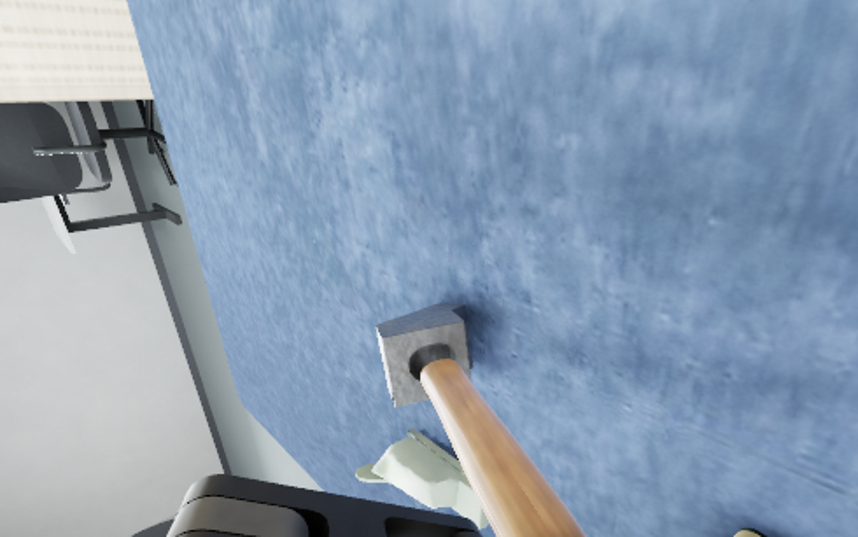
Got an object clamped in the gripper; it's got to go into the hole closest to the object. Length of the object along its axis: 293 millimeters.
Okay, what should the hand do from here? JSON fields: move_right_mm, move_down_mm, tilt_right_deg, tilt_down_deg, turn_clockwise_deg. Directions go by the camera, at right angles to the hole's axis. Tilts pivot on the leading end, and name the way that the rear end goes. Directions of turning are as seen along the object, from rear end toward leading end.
{"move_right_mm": -1.4, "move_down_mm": -2.1, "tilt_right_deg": 2, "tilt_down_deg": 1, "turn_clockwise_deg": 0}

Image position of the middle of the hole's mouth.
x=432, y=362

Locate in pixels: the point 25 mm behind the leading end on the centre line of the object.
x=449, y=387

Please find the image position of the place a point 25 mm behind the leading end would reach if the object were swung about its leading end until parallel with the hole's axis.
x=450, y=388

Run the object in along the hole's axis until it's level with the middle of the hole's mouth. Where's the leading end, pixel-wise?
x=434, y=365
